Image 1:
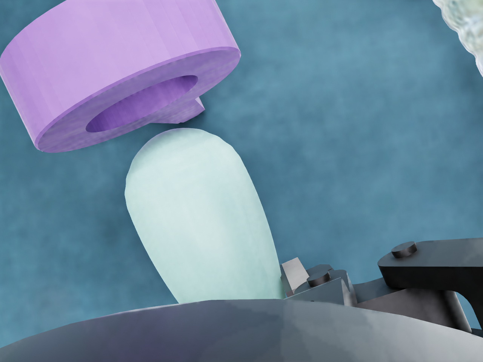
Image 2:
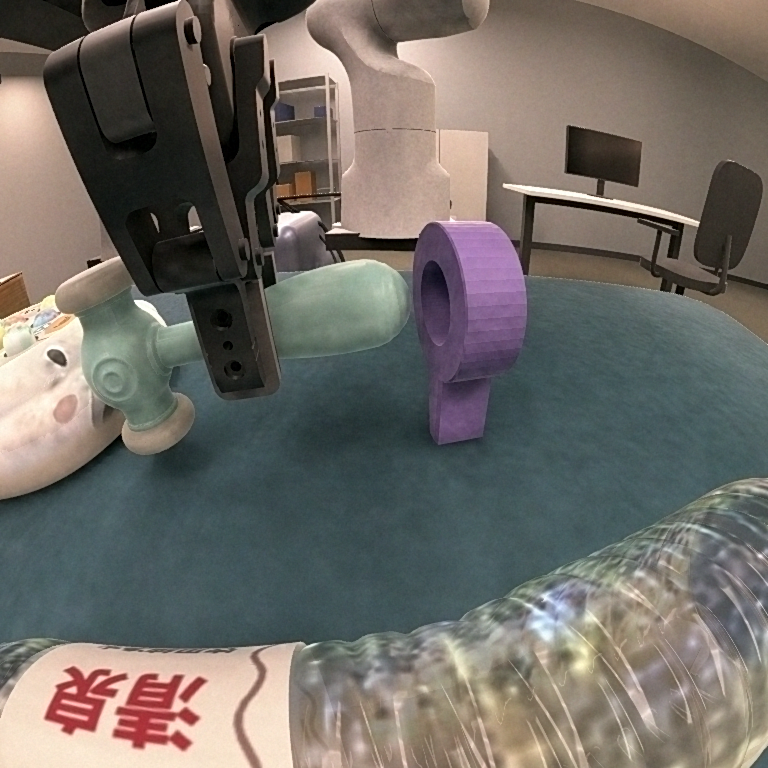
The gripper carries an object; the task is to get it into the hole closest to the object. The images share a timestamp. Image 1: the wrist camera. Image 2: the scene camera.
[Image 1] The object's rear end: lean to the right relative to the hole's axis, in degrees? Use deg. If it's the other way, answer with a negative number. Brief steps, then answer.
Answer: Leading end at [161, 132]
30 mm back along its center line: [210, 237]
If it were straight, that would be at [212, 237]
The difference has a component of 2.1 px to the left
At about 3.88 px/mm, that's 2.1 / 3.88 = 0.5 mm
Its rear end leans asin(0.5 / 30) = 1° that way, so its leading end points to the right
Answer: -1
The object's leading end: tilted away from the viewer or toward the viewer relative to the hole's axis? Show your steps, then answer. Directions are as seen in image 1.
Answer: If it were straight, the object would be seen about 81° from end-on
It's seen about 87° from end-on
Its rear end leans 87 - 81 = 6° away from the viewer, so its leading end points toward the viewer
Answer: Toward
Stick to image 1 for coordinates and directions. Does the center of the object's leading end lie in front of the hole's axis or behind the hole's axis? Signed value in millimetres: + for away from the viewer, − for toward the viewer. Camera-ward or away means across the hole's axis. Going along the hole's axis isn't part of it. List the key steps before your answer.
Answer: Image 1: leading end at [161, 132], hole at [143, 104]
Image 2: leading end at [410, 295], hole at [434, 302]
Let g be the gap along the axis, d the offset away from image 1's camera, and s the offset to the right in image 1
s ≈ 1.0 mm
In image 1 it looks 8.3 mm out along the axis: 0.98 g + 0.21 d = 8.3
In image 2 it looks -3.2 mm across the axis (down is positive): 0.87 d + 0.48 s = -3.2
Solving: g = 9.4 mm, d = -4.2 mm
Answer: -4.2
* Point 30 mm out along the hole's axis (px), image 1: [192, 206]
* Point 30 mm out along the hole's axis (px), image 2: [351, 310]
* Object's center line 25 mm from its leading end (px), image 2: [338, 308]
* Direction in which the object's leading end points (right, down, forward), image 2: [0.98, -0.20, 0.08]
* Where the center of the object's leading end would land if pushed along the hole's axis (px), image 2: [435, 293]
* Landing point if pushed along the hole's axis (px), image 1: [145, 99]
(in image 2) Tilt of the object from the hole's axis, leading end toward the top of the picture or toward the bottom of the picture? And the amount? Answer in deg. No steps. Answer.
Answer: 5 degrees up
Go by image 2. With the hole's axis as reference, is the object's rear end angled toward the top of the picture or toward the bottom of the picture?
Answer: Down
